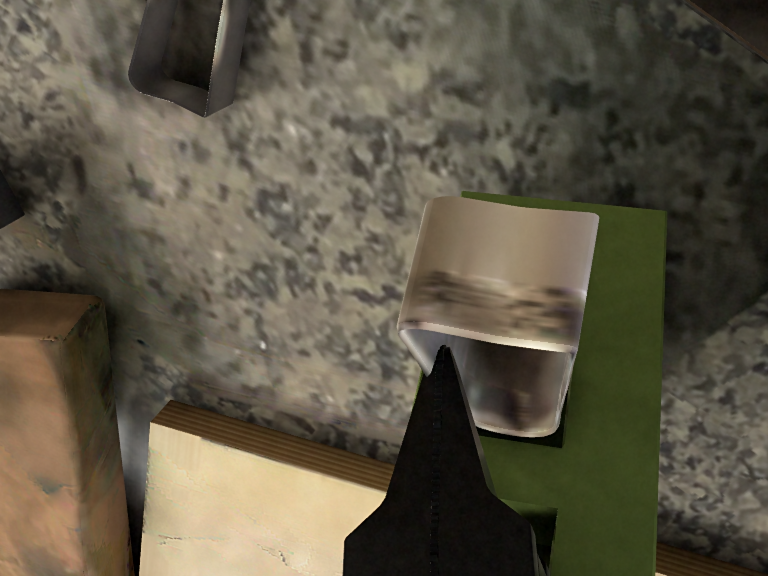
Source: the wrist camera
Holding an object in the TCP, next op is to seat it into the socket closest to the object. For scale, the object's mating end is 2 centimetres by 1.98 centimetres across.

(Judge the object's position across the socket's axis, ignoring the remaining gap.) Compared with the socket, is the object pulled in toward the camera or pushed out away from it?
Pulled in
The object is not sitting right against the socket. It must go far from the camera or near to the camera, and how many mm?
Far from the camera, by 4 mm.
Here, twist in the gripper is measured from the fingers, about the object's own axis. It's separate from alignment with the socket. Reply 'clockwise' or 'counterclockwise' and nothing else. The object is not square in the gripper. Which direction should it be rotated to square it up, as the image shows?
counterclockwise
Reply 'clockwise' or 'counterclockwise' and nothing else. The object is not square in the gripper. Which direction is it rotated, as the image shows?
clockwise
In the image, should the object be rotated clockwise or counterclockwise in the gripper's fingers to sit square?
counterclockwise
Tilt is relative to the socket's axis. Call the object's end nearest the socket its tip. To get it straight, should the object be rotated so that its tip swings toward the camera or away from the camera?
Toward the camera
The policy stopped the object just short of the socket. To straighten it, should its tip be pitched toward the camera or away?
Its tip should be pitched toward the camera.
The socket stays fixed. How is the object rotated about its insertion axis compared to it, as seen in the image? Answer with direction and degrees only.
clockwise 3 degrees
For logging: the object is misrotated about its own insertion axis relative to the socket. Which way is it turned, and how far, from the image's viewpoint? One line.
clockwise 3 degrees
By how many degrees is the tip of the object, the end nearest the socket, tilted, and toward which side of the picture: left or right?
4° to the right
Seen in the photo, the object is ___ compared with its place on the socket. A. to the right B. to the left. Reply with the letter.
A
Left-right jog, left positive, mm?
1 mm
